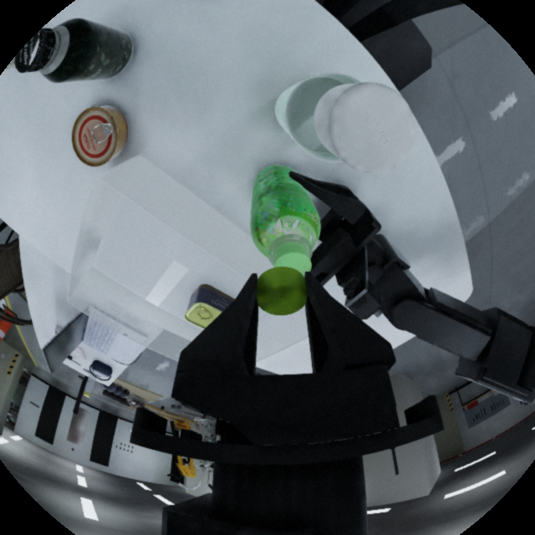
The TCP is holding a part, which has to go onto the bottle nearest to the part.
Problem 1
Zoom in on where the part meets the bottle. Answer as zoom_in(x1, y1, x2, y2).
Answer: zoom_in(220, 220, 340, 340)
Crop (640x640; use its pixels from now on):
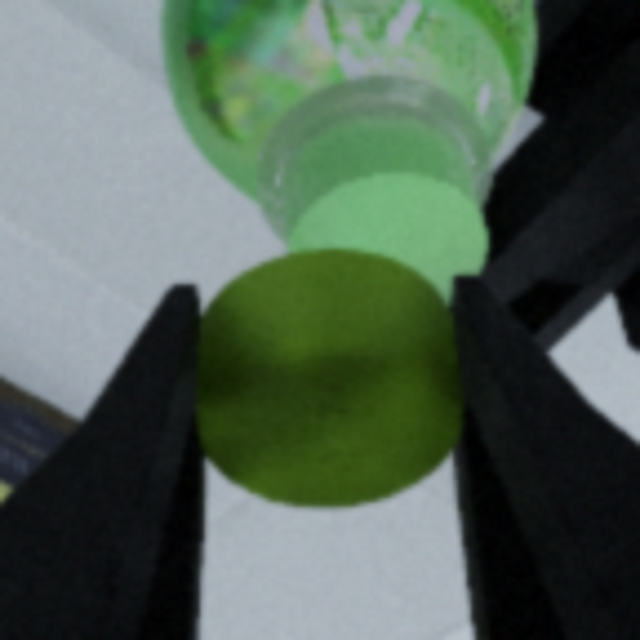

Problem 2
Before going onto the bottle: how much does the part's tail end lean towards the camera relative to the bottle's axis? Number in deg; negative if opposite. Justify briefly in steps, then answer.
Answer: Leading end at [325, 344]
10 mm back along its center line: [330, 410]
If it were straight, that would be at [331, 408]
The difference has a component of 1.2 px farther from the camera
At about 5.93 px/mm, that's 1.2 / 5.93 = 0.2 mm
Its tail end leans asin(0.2 / 10) = 1° that way, so its leading end points closer to the camera
Answer: -1

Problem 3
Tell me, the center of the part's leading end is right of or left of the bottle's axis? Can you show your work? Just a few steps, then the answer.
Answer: Leading end at [325, 344], bottle at [388, 254]
Gap along the axis ≈ 15.4 mm
Pushed straight on, it lands at [317, 257]
Its miss has a component of 70.4 px left
Scale that way ≈ 7.9 px/mm
Offset = 70.4 / 7.9 = 8.9 mm
Answer: left
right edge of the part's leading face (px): [454, 329]
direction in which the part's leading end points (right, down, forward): [-0.01, -0.67, 0.74]
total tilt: 2 degrees
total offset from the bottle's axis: 9.0 mm
